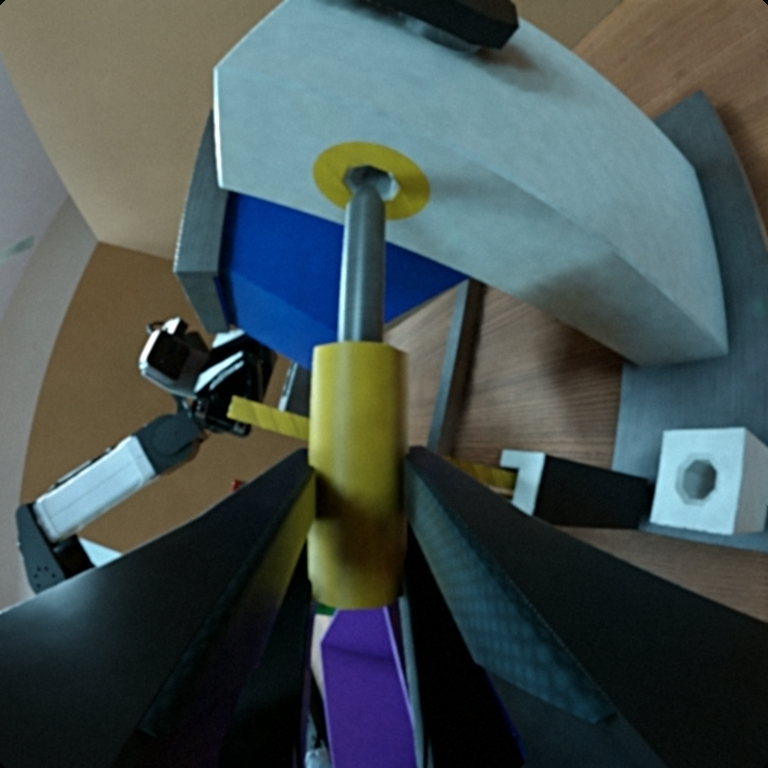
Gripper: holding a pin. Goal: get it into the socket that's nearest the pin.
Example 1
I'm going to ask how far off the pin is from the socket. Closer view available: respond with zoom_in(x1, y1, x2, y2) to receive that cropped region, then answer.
zoom_in(280, 140, 470, 330)
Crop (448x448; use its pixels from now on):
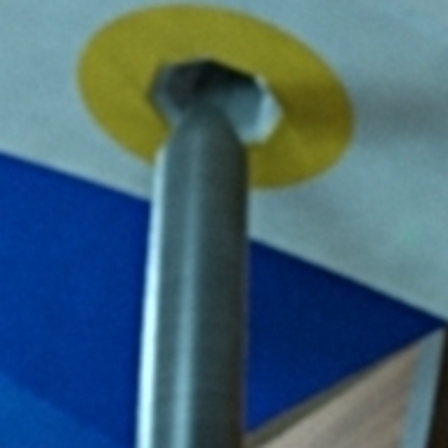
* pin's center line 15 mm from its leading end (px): (199, 256)
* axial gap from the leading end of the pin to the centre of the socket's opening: 2 mm
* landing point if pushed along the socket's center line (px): (211, 103)
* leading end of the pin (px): (206, 117)
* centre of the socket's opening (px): (212, 106)
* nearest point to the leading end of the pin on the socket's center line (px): (207, 120)

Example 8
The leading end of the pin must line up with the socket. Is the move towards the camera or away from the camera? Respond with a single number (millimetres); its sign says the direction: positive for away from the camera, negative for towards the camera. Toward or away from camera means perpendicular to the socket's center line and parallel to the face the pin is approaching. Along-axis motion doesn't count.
0

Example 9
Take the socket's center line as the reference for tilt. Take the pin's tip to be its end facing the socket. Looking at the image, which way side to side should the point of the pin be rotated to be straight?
Right
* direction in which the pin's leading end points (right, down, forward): [0.02, -0.98, 0.17]
